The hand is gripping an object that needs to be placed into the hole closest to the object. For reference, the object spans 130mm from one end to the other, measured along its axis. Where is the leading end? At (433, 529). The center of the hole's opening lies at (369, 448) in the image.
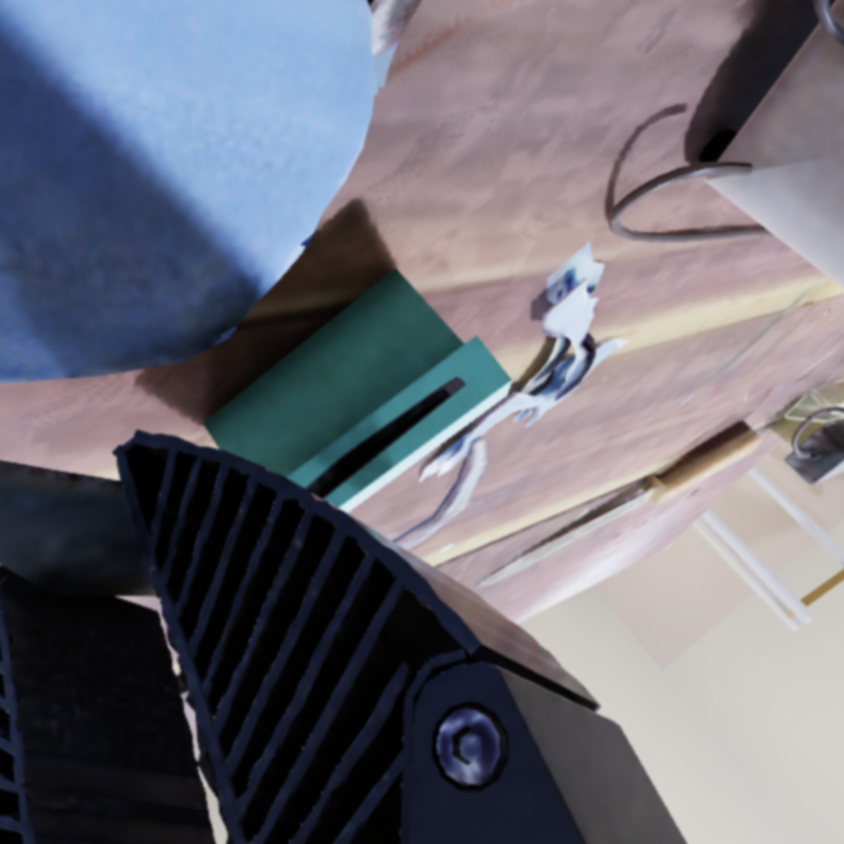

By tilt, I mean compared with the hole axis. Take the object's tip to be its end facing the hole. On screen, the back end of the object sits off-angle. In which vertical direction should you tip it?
Down

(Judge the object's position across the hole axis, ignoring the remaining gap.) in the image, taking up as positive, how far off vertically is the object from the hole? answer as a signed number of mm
-17.6 mm

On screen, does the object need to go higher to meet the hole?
Yes
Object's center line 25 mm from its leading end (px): (387, 526)
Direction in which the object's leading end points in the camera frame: [0.49, 0.17, 0.86]

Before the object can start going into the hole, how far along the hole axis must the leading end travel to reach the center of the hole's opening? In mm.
Can't tell exactly from nearly end-on: about 0 to 7 mm. A look from the side would help.
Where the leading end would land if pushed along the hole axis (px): (433, 529)
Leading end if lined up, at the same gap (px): (368, 447)
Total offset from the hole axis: 22.2 mm
